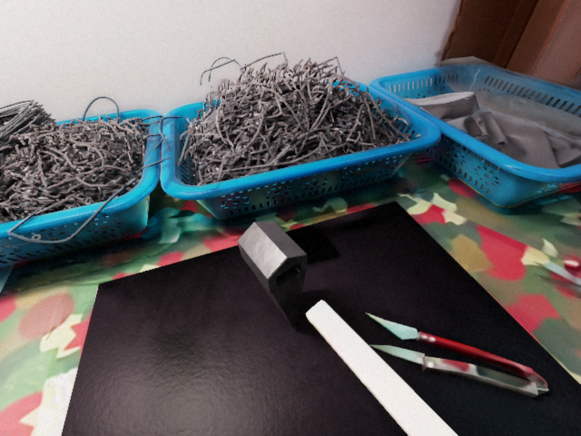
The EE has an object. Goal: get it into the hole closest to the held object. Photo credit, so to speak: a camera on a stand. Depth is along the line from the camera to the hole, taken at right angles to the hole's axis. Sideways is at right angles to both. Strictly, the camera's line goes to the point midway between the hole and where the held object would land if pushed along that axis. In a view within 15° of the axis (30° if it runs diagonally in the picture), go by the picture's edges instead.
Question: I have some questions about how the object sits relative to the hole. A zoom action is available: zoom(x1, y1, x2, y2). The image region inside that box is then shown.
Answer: zoom(180, 220, 370, 410)
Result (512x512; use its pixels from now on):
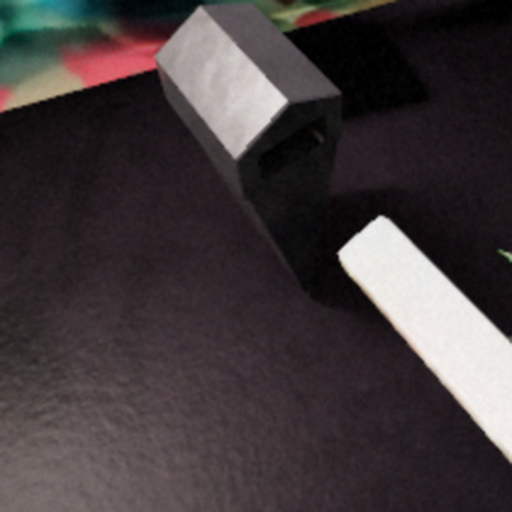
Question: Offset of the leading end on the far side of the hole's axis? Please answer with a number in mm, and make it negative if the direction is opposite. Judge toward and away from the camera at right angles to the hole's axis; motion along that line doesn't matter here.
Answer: 4.6
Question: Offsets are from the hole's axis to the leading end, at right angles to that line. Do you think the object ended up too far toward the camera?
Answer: No
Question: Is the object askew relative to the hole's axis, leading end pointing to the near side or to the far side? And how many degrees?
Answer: far side, 9°
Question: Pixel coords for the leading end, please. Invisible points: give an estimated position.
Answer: (360, 237)
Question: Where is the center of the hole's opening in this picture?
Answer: (293, 147)
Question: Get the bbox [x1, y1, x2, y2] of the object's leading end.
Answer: [333, 210, 386, 264]
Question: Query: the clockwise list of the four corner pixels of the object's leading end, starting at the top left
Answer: (333, 251), (381, 210), (386, 223), (339, 264)
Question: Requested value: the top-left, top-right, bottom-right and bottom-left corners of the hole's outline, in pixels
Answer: (257, 156), (325, 112), (326, 139), (261, 182)
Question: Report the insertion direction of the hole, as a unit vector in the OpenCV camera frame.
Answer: [-0.59, -0.54, 0.60]
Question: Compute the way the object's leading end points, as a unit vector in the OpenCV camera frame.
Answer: [-0.56, -0.43, 0.71]
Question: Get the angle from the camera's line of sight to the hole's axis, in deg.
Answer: 62°
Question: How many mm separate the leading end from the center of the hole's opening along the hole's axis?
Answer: 21.1 mm
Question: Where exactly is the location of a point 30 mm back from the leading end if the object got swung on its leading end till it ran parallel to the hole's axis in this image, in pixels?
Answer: (478, 375)
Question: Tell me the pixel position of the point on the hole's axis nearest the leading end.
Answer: (361, 225)
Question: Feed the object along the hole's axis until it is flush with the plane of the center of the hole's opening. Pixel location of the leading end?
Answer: (294, 161)
